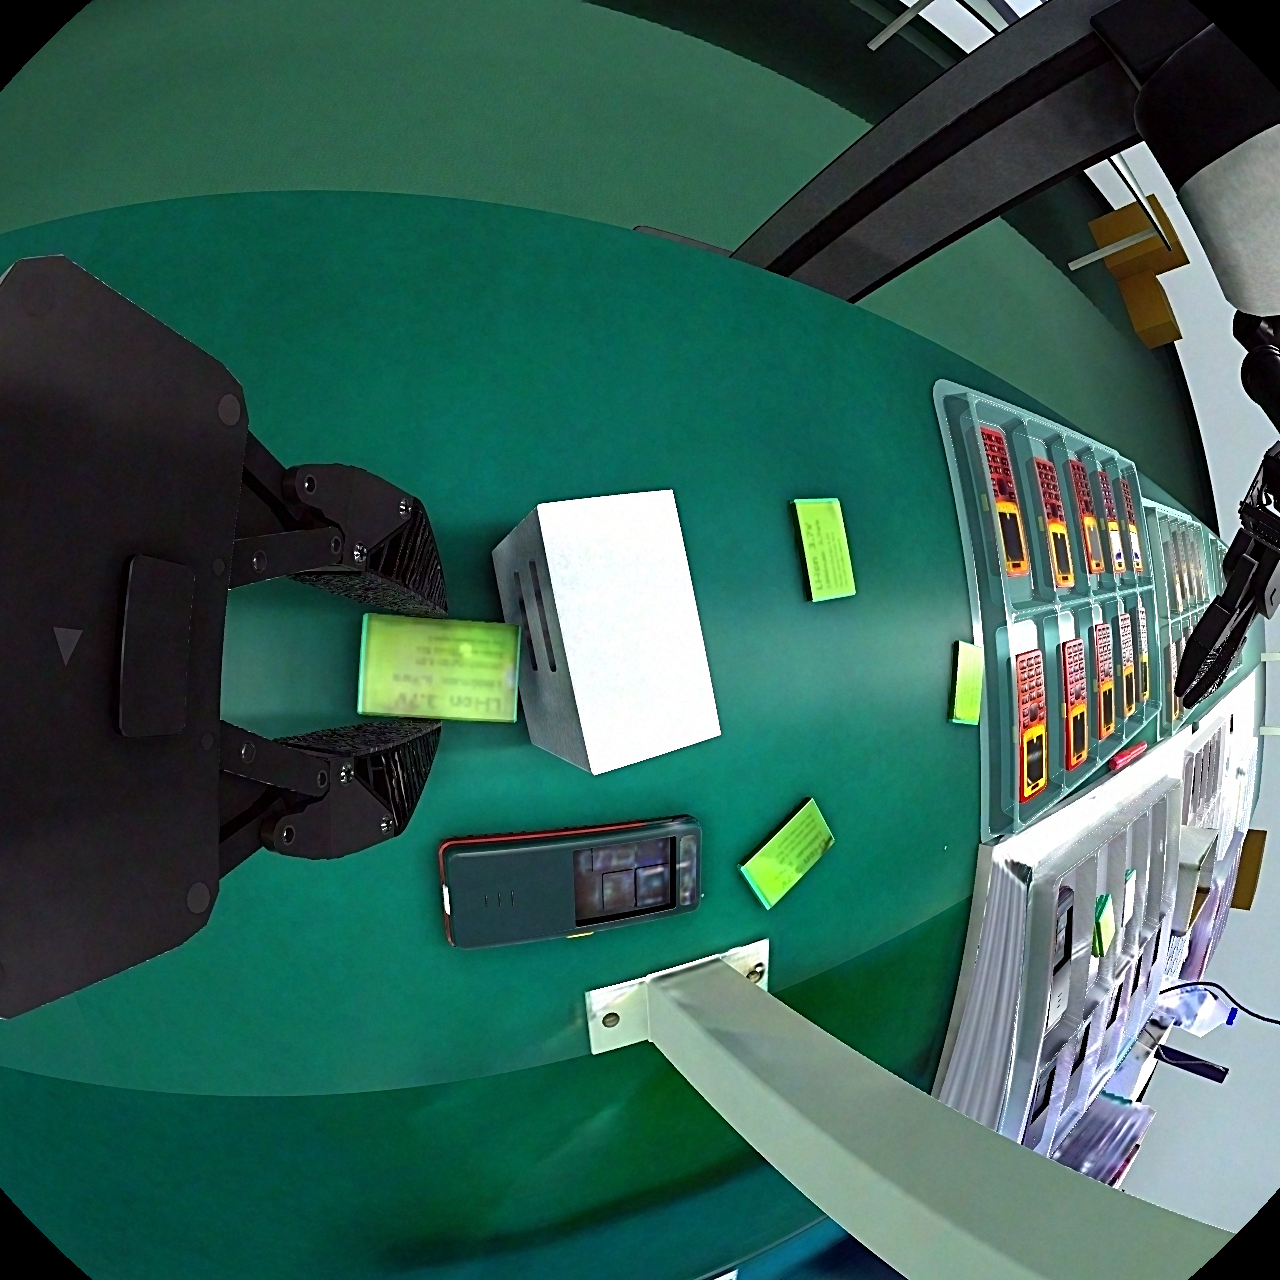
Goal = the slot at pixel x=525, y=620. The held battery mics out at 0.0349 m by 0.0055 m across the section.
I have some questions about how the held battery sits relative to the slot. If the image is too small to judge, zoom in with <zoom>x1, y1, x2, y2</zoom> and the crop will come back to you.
<zoom>330, 550, 630, 850</zoom>
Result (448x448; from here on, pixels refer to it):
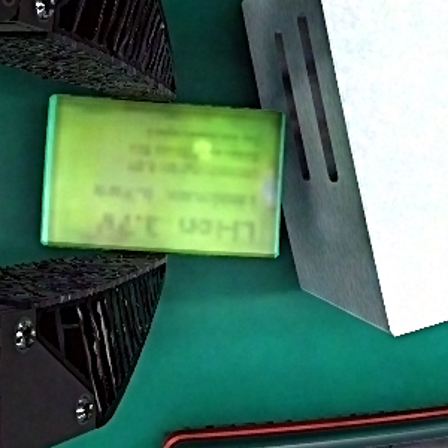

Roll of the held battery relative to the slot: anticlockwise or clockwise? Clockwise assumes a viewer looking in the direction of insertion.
Anticlockwise

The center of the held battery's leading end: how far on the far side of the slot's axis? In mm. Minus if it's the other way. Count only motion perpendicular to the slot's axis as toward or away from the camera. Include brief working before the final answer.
Leading end at x=280, y=185, slot at x=291, y=105
Gap along the axis ≈ 6.8 mm
Pushed straight in, it lands at x=307, y=178
Its miss has a component of 0.8 px nearer to the camera
Scale that way ≈ 1.02 px/mm
Offset = 0.8 / 1.02 = 0.8 mm
Final answer: -0.8

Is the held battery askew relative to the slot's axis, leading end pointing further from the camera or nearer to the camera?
Nearer

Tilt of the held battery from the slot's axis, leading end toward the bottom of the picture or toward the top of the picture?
Down

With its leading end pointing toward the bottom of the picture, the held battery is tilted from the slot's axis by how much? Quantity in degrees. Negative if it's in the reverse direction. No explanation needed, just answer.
16

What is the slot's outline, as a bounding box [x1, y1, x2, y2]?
[273, 27, 311, 180]

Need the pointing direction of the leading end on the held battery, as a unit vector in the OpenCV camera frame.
[0.94, 0.07, 0.33]

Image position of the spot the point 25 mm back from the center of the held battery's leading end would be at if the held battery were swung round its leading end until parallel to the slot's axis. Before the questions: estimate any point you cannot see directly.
x=178, y=208
